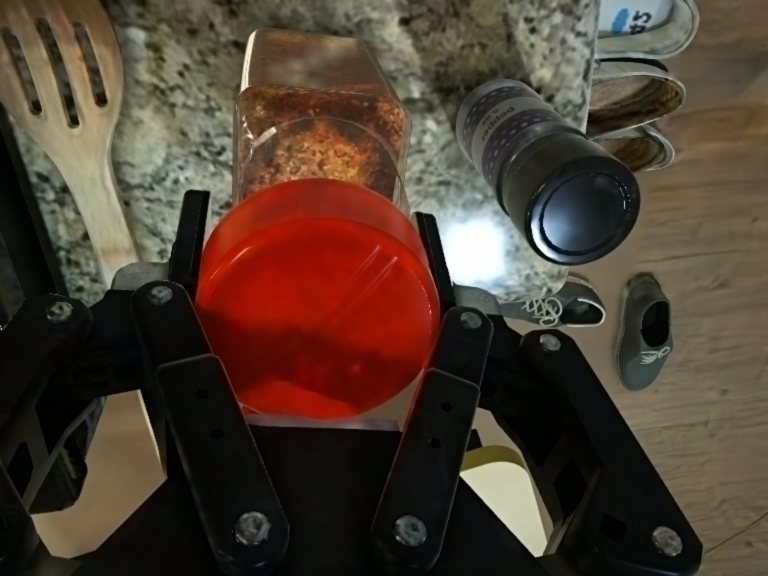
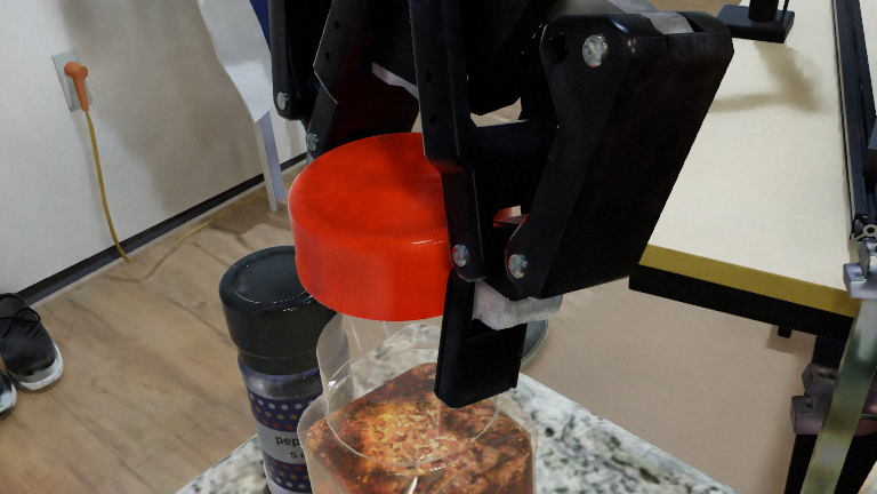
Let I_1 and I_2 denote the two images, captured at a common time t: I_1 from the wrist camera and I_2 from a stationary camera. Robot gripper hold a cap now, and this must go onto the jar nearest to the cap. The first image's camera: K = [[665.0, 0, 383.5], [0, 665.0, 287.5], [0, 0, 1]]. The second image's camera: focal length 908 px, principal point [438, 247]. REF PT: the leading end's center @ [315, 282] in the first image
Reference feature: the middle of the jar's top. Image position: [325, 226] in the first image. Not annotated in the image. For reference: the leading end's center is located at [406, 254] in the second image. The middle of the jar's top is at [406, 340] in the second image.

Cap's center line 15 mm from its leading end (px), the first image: [318, 316]
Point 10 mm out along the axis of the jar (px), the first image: [327, 242]
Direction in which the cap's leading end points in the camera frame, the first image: [-0.13, -0.53, 0.84]
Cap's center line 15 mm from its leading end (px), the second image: [402, 205]
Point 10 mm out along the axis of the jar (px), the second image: [403, 312]
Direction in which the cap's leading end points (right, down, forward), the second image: [0.06, 0.83, 0.56]
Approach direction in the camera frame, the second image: [0.07, 0.82, 0.57]
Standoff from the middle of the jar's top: 32 mm
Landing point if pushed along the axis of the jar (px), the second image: [416, 345]
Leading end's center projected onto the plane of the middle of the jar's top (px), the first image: [311, 228]
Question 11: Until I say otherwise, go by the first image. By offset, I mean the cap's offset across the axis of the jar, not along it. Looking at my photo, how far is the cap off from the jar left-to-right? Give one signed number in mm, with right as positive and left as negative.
-4 mm
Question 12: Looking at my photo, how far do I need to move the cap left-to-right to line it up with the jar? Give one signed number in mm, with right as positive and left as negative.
+4 mm
